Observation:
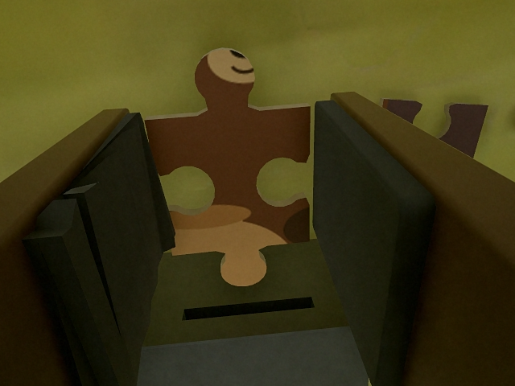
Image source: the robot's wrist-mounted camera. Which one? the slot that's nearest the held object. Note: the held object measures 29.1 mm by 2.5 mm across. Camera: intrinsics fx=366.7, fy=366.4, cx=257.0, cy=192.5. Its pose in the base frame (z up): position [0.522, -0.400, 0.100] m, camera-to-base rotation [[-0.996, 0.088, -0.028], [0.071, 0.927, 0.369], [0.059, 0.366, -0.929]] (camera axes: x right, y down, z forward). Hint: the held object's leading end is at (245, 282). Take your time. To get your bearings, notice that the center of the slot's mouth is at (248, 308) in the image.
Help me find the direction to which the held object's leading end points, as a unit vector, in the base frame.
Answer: [0.00, 0.99, -0.10]
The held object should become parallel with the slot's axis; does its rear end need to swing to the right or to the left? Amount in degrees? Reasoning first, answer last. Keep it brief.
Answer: Leading end at (245, 282)
50 mm back along its center line: (222, 48)
If it were straight, that would be at (221, 46)
The difference has a component of 0.4 px to the right
At about 5.86 px/mm, that's 0.4 / 5.86 = 0.1 mm
Its rear end leans asin(0.1 / 50) = 0° that way
Final answer: 0 degrees
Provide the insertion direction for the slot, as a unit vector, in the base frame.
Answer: [0.00, 1.00, 0.00]
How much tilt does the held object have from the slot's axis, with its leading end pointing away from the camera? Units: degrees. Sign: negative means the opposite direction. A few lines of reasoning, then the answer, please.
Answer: If it were straight, the held object would be seen about 55° from end-on
It's seen about 49° from end-on
Its rear end leans 55 - 49 = 6° nearer to the camera, so its leading end points further from the camera
Final answer: 6
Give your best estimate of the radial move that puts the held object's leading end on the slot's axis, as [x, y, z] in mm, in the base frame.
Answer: [-0.2, 0.0, 0.3]
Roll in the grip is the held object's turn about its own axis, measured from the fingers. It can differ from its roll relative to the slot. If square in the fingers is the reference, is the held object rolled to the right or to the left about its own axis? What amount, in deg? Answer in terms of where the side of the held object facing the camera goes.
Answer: right, 1 degree
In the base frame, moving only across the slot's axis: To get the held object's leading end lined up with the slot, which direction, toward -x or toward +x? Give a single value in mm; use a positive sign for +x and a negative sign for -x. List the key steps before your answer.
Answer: Move to the right ≈ 0.2 mm, along [-1.00, 0.00, -0.03]
Move further from the camera ≈ -0.3 mm, along [0.03, 0.00, -1.00]
x: 0.2 × -1.0 + -0.3 × 0.03 = -0.2 mm
Final answer: -0.2
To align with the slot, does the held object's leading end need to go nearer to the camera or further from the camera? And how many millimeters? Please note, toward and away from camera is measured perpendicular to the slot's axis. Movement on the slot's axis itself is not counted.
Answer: nearer, 0.3 mm
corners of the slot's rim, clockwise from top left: (184, 309), (311, 296), (314, 307), (181, 320)
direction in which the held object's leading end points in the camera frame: [0.06, 0.88, 0.46]
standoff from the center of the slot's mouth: 7.0 mm
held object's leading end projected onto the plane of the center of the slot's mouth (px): (247, 307)
